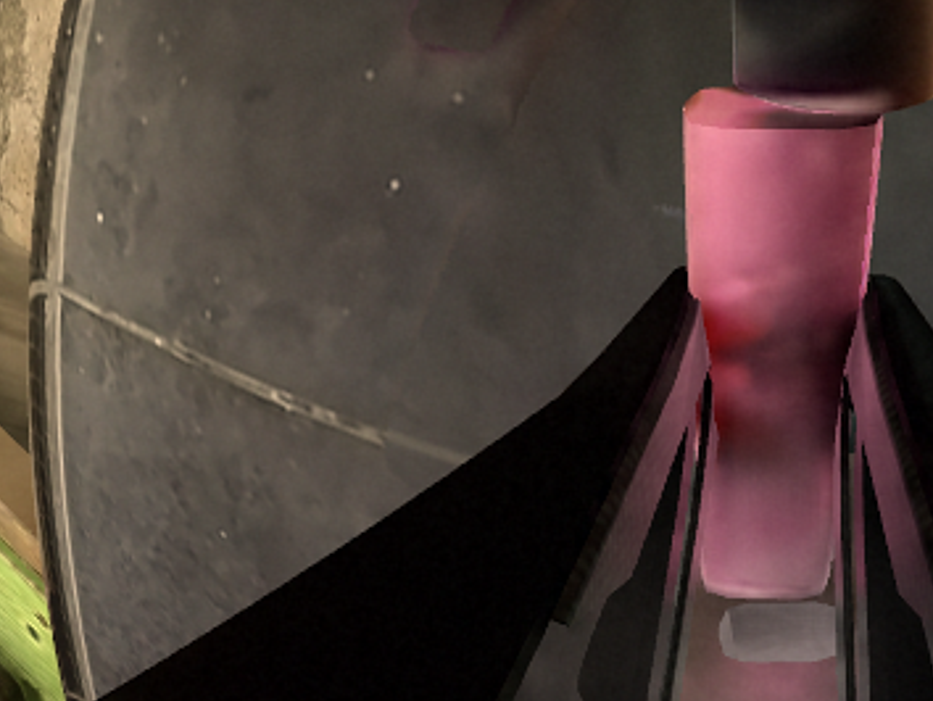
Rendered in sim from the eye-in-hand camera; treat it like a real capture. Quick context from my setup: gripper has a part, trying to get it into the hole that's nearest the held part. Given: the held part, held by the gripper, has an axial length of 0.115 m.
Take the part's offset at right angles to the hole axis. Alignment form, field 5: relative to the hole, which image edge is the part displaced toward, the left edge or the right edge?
Left edge

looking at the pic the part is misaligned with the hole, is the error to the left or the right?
to the left

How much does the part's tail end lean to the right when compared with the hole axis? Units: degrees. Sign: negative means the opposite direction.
4

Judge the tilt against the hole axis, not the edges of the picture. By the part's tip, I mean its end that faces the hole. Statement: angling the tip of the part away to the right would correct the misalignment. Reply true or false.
true

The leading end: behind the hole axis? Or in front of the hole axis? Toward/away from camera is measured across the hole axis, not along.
behind

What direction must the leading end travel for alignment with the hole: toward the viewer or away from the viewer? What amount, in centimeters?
toward, 0.26 cm
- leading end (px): (765, 573)
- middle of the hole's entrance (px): (780, 631)
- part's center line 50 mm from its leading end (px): (773, 362)
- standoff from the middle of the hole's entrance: 1.77 cm
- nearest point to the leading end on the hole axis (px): (777, 585)
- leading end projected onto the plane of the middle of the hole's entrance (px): (770, 620)
